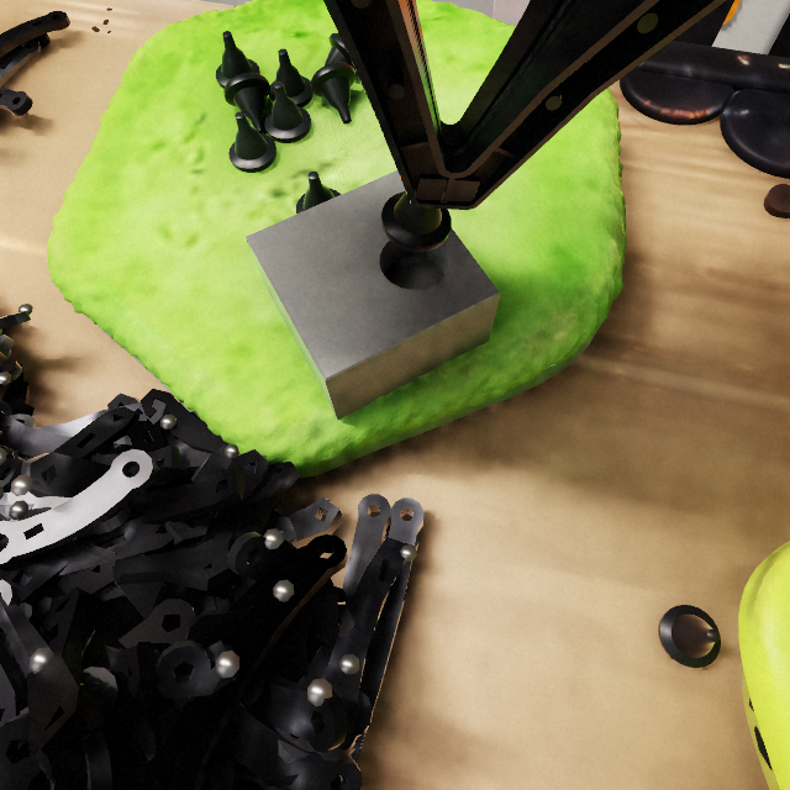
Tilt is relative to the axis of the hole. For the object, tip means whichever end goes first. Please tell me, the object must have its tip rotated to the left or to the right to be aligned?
To the right.
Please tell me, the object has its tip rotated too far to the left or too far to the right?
Too far to the left.
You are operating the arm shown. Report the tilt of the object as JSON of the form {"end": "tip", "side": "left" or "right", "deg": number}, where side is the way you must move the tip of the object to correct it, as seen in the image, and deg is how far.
{"end": "tip", "side": "right", "deg": 9.2}
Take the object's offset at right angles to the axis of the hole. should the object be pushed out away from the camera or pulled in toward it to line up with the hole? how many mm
pushed out away from the camera, 1.5 mm
